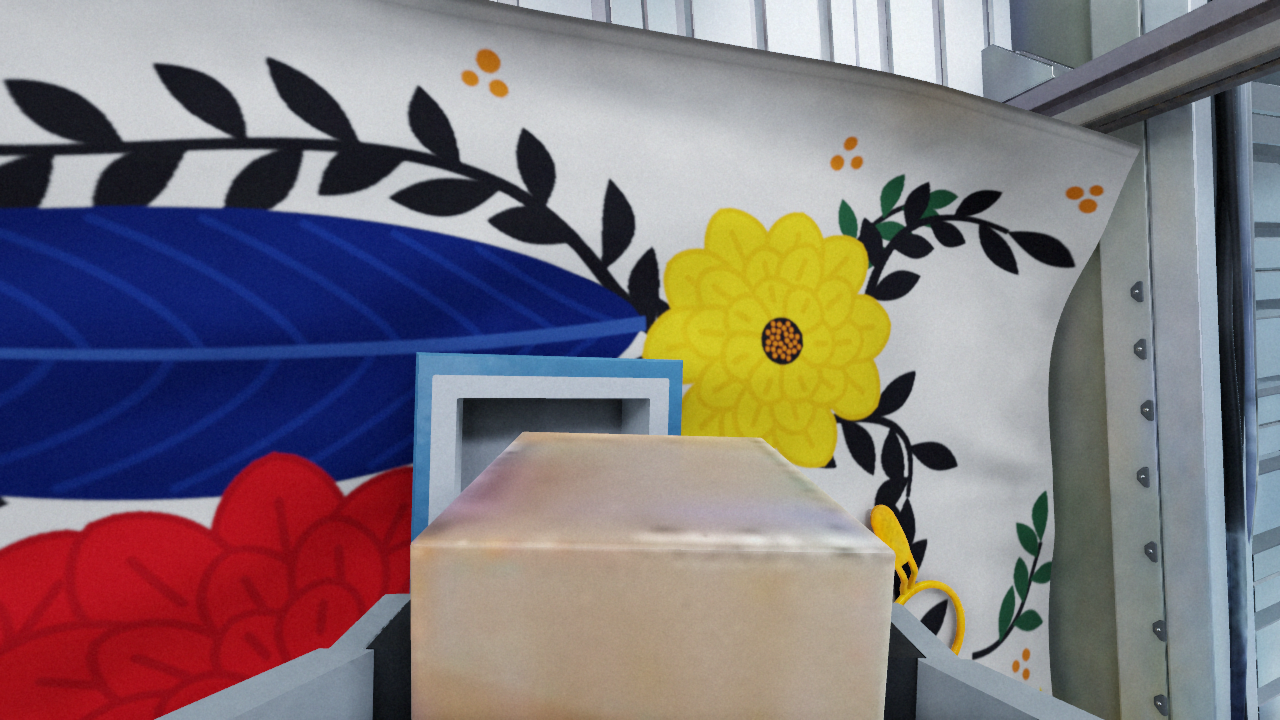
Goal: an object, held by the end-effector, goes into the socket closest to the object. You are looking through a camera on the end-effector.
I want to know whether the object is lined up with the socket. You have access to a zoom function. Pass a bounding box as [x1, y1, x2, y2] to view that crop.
[320, 170, 870, 720]
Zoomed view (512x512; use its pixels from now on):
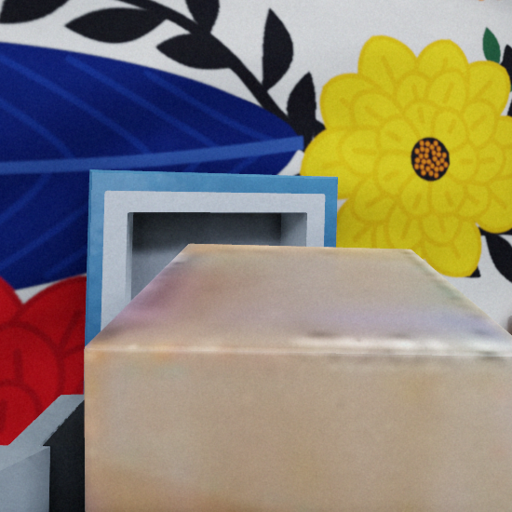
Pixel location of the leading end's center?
[297, 354]
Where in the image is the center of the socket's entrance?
[220, 301]
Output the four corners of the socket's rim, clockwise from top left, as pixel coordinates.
[127, 212], [307, 212], [302, 380], [121, 403]
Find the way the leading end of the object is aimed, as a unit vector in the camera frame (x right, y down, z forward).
[-0.02, -0.07, 1.00]
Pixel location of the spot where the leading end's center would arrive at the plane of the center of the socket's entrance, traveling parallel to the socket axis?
[266, 313]
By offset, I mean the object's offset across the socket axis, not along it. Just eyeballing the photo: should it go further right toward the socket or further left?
It should go further left.
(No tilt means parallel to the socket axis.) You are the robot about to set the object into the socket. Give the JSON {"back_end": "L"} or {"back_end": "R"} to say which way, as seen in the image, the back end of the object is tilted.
{"back_end": "L"}
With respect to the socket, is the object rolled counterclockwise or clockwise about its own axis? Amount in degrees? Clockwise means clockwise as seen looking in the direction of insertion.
Counterclockwise, 1°
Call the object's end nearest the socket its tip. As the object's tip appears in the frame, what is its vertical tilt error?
Tip tilted up
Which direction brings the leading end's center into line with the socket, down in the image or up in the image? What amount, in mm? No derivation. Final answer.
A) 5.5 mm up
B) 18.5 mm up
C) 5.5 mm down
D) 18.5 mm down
A
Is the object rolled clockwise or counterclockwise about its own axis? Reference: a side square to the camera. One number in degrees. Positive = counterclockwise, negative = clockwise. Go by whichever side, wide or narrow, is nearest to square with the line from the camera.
-4
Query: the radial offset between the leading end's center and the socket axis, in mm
16.6 mm
